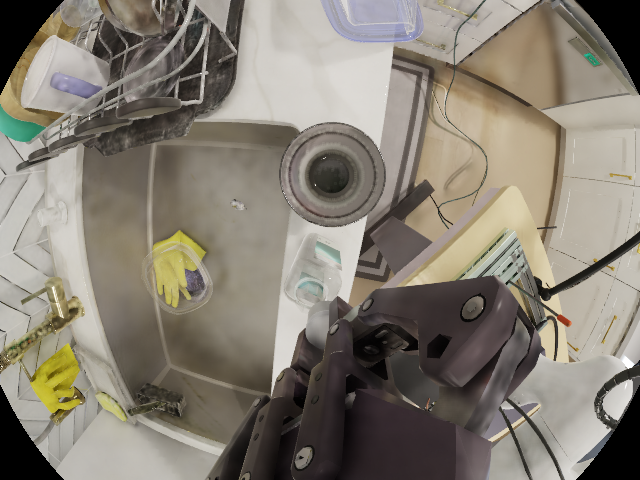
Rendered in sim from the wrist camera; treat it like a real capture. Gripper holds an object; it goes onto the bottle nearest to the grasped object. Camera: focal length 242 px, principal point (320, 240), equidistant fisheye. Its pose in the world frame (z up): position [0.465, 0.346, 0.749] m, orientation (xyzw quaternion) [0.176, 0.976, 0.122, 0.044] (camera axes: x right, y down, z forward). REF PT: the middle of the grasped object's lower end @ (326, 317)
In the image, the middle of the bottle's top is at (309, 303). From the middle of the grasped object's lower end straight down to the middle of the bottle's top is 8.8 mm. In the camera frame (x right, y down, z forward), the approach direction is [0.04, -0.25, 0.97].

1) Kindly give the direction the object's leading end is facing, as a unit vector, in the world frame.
[0.05, 0.06, -1.00]
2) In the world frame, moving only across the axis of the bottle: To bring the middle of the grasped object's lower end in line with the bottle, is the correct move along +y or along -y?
-y
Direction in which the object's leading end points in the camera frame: [0.02, -0.18, 0.98]
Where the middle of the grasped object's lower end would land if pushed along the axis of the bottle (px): (326, 309)
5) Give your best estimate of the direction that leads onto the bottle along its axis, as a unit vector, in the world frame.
[0.00, 0.00, -1.00]
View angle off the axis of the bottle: 30.1 degrees
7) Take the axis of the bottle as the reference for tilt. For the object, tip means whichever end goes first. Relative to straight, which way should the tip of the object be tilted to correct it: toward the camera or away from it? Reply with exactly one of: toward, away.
toward
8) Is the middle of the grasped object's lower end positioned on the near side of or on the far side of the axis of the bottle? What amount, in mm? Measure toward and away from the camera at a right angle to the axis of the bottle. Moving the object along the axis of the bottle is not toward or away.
Far side, 4 mm
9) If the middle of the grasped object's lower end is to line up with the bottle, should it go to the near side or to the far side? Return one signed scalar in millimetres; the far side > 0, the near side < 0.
-4
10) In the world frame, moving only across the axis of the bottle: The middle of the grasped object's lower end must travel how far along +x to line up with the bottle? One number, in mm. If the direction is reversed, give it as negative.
+9
